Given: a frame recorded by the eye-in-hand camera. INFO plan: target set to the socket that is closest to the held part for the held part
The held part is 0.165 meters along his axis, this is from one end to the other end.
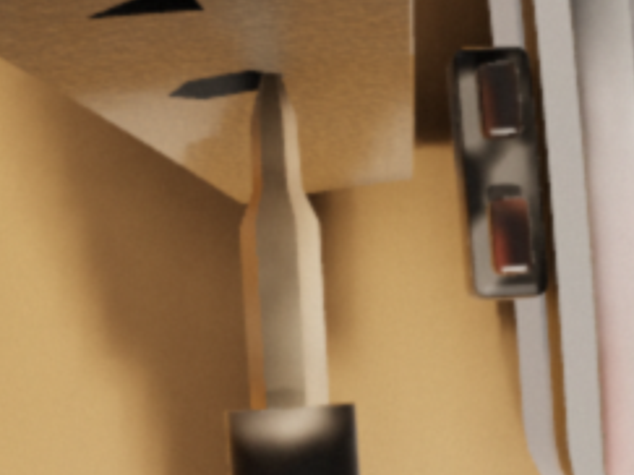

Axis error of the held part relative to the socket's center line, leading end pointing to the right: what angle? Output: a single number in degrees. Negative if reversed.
5.2
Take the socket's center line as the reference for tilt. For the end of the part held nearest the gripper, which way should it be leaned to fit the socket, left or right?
right
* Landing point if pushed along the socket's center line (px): (270, 70)
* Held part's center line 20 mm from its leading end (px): (291, 434)
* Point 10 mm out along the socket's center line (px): (252, 255)
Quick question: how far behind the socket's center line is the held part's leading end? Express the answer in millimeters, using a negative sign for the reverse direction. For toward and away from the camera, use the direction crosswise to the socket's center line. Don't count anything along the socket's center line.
-2.2
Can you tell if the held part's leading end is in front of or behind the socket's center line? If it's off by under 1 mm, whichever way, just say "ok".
In front
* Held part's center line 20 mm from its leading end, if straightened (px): (324, 430)
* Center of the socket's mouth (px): (226, 85)
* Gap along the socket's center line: 0.3 mm
